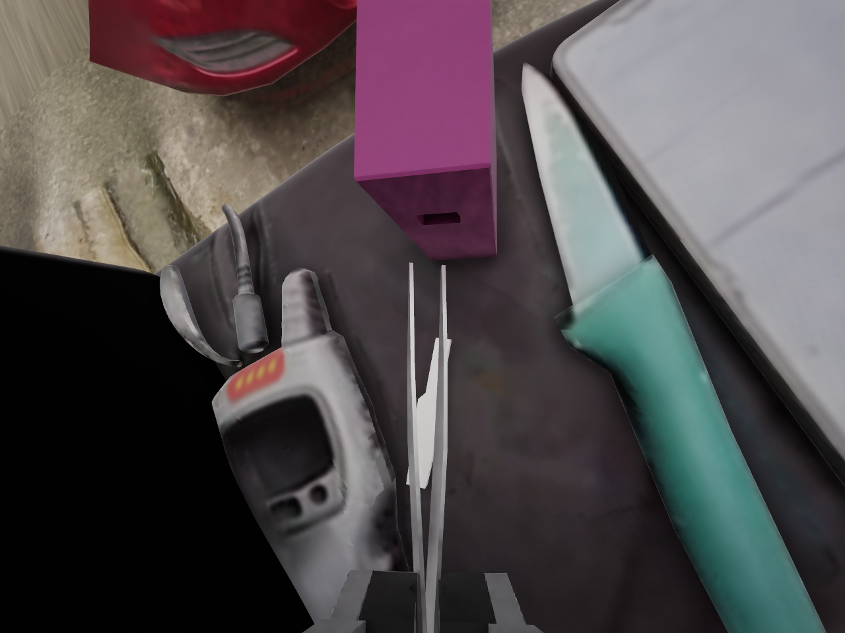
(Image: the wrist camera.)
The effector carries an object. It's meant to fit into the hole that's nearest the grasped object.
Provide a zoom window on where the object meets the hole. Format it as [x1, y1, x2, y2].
[300, 160, 530, 390]
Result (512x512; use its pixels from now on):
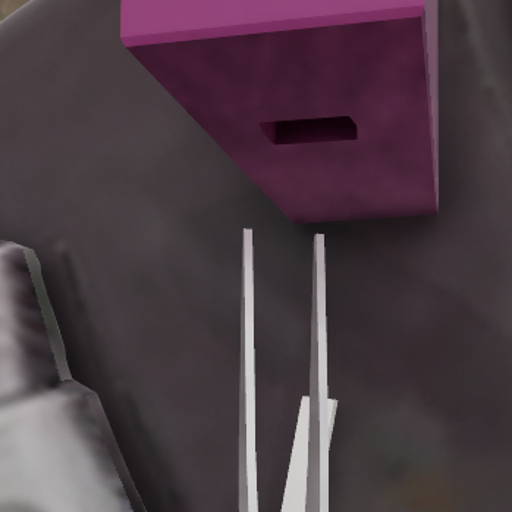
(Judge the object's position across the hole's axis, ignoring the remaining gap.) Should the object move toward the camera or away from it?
toward
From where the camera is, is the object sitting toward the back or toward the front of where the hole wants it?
back
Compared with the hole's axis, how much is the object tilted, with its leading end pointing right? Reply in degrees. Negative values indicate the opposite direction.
0
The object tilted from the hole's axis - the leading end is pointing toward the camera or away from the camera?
away
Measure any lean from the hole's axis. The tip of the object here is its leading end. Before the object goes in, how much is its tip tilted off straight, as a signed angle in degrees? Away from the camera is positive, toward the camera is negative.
+6°
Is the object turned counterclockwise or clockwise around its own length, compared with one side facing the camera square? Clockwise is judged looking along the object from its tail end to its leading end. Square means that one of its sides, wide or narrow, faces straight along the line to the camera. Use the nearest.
clockwise
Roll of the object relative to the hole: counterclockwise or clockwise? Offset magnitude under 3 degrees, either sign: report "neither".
clockwise
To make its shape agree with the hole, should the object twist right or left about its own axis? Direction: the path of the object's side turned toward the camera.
left
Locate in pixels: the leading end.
(283, 232)
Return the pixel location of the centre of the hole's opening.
(310, 131)
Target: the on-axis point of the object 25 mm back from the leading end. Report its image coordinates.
(283, 465)
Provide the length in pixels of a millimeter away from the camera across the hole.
3.2
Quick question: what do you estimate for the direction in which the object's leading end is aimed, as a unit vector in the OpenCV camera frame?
[0.00, -0.99, 0.16]
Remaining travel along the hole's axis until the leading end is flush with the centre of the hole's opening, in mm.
10.6 mm
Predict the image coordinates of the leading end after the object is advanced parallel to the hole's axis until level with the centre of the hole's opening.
(284, 137)
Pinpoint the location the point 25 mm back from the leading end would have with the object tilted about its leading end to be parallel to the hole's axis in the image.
(282, 463)
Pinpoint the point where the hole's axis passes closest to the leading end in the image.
(309, 229)
